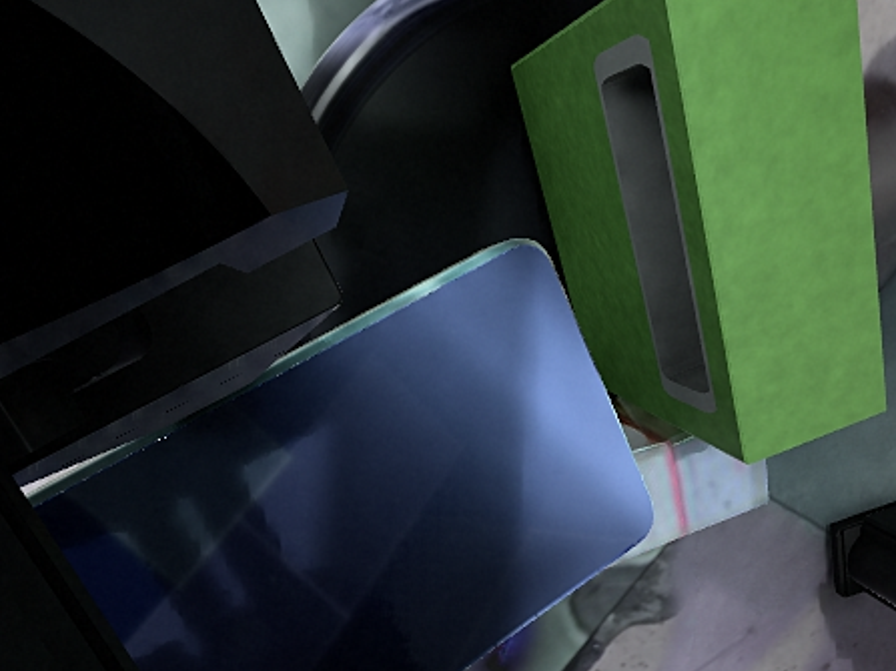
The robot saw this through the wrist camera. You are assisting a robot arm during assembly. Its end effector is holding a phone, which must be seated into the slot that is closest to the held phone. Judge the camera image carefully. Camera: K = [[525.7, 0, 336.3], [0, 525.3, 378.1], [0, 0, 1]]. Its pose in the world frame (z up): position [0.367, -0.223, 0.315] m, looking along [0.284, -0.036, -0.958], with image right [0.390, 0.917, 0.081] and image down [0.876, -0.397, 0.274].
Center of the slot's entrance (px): (656, 243)
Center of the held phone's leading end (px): (588, 382)
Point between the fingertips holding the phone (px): (313, 553)
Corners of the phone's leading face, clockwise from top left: (514, 249), (547, 239), (662, 514), (621, 500)
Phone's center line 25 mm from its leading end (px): (508, 432)
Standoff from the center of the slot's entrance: 35.1 mm
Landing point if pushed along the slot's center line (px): (721, 328)
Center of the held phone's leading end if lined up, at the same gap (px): (534, 293)

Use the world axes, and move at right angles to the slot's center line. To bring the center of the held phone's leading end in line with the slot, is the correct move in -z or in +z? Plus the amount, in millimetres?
17.6 mm -z

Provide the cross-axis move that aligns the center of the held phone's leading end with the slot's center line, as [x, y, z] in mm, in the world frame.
[-21.5, 0.4, -17.6]

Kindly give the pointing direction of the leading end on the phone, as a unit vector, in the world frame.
[-0.03, 0.97, -0.25]

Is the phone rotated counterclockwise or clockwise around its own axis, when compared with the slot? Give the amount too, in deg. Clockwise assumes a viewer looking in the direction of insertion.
8° counterclockwise

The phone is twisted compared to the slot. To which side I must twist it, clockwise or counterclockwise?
Clockwise

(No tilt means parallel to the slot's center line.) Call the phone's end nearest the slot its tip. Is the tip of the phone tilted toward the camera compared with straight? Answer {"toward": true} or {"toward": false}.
{"toward": false}

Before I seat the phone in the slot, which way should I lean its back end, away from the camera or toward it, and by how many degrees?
Away from the camera, by 13 degrees.

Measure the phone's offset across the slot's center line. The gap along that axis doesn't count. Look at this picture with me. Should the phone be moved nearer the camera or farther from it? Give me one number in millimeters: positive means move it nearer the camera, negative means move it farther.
-8.6 mm

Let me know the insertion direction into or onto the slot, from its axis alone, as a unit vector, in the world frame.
[0.02, 1.00, 0.00]
